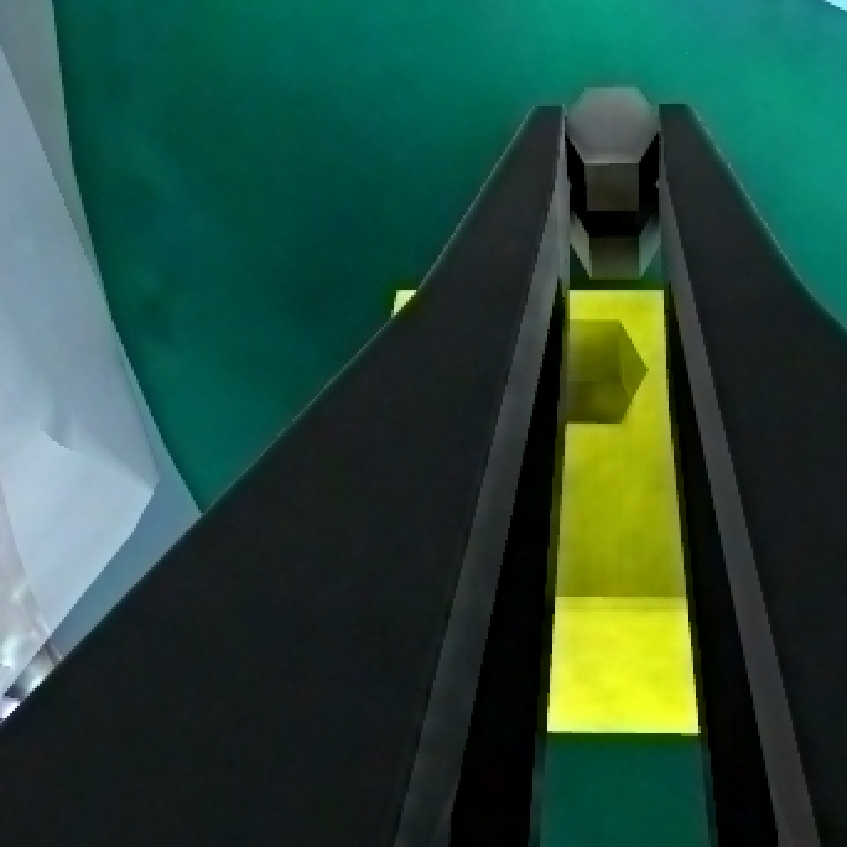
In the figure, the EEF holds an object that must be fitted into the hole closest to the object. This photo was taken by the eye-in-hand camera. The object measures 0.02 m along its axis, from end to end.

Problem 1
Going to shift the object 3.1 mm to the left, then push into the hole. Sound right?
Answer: No. Tilt the object's back end 5° away from the viewer, pivoting on its leading end. Then make that move, and guide it straight in.
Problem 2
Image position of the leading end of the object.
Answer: [615, 242]
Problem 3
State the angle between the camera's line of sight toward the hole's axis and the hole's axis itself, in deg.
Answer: 32°
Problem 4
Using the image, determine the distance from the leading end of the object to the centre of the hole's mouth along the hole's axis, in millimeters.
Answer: 22.4 mm
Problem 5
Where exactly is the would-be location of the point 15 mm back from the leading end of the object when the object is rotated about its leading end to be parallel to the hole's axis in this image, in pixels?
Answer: [613, 141]
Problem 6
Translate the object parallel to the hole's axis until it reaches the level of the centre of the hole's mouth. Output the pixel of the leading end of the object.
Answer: [618, 373]
